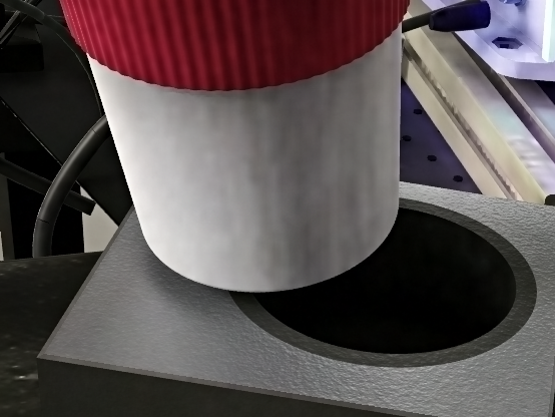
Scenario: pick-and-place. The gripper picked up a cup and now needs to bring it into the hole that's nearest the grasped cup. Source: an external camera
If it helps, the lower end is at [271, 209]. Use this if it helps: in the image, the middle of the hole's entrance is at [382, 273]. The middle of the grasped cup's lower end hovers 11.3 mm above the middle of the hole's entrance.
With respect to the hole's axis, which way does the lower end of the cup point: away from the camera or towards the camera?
Away
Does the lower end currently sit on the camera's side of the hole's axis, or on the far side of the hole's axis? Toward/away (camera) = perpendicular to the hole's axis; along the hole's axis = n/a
Far side
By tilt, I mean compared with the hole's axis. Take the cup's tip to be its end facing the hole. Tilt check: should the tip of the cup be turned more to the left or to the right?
left
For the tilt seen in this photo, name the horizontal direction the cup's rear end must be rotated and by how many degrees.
Right, 7°
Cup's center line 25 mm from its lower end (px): [260, 132]
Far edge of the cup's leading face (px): [277, 134]
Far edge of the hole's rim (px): [383, 205]
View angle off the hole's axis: 57°
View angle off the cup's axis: 52°
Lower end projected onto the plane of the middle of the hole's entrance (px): [270, 245]
